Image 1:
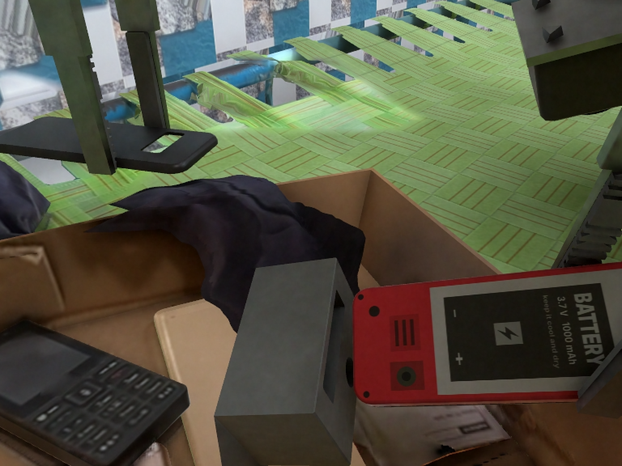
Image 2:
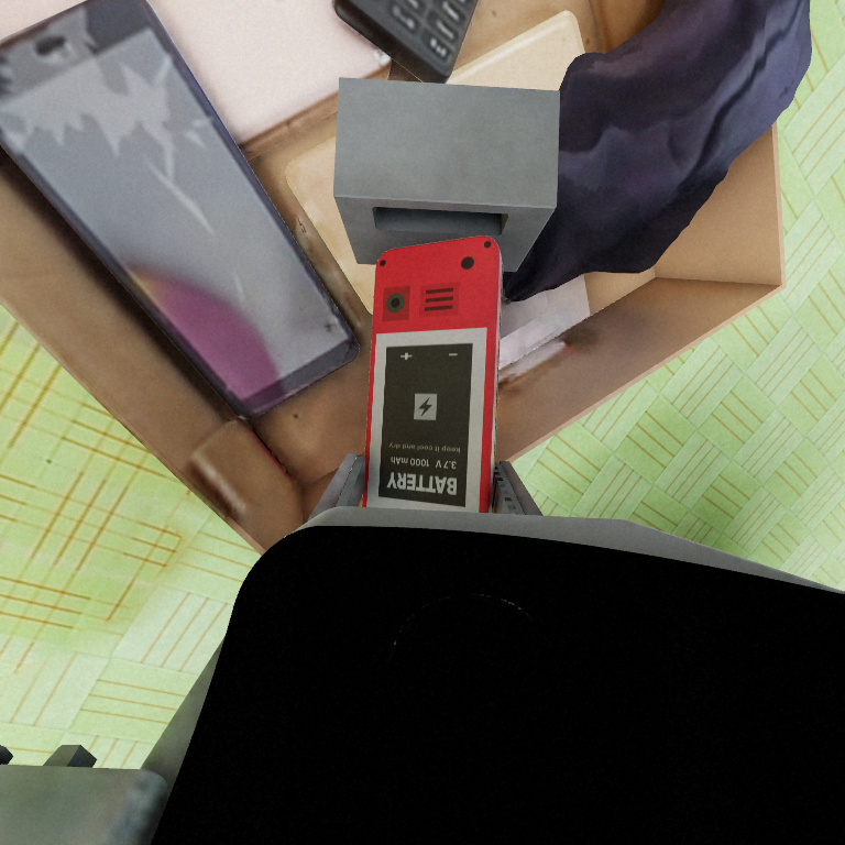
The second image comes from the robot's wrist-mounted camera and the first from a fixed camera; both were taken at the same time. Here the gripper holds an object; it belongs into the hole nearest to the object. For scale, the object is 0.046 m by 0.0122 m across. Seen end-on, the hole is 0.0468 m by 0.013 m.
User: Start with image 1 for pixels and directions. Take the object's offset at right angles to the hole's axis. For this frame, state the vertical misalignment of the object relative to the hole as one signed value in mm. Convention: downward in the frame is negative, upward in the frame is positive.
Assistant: -2.1 mm

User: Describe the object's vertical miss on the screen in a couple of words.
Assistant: Too far down

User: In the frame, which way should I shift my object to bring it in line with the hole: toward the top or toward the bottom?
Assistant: top

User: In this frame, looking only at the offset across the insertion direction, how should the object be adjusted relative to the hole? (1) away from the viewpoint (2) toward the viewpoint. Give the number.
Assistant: 2

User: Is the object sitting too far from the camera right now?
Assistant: Yes

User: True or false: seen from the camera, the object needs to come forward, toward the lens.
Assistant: True
